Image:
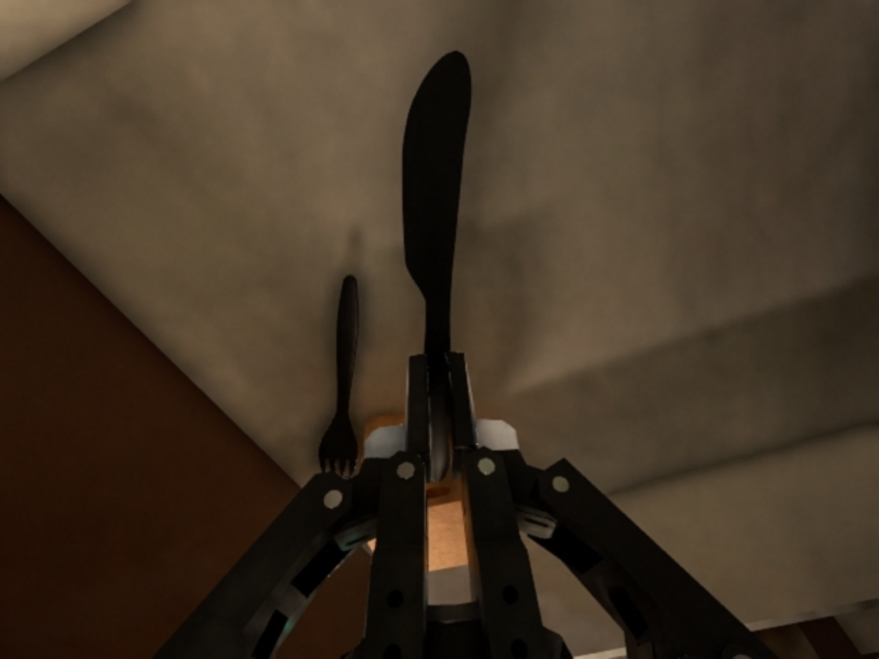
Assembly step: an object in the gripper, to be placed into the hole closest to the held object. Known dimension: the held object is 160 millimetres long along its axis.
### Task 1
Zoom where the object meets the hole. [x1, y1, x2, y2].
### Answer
[360, 390, 500, 530]
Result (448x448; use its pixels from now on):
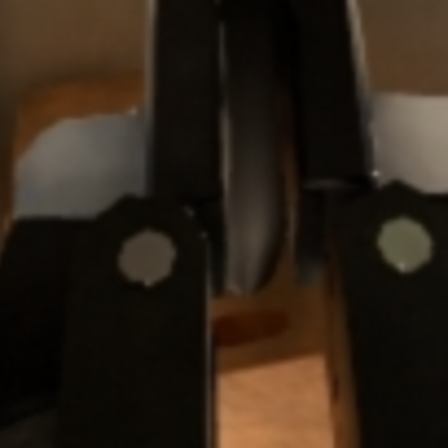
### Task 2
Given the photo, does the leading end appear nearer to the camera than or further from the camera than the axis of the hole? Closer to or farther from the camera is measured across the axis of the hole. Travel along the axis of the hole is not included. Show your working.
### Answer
Leading end at (244, 289), hole at (235, 329)
Gap along the axis ≈ 3.6 mm
Pushed straight in, it lands at (250, 304)
Its miss has a component of 16.8 px further from the camera
Scale that way ≈ 6.05 px/mm
Offset = 16.8 / 6.05 = 2.8 mm
=> further
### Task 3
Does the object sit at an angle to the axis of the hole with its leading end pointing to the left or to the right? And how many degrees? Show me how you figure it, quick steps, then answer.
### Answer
Leading end at (244, 289)
50 mm back along its center line: (243, 27)
If it were straight, that would be at (152, 37)
The difference has a component of 87.6 px to the right
At about 8.4 px/mm, that's 87.6 / 8.4 = 10.4 mm
Its back end leans asin(10.4 / 50) = 12° that way, so its leading end points to the left
=> 12° left
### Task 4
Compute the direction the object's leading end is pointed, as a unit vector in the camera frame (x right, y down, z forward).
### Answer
[0.00, 0.83, 0.56]
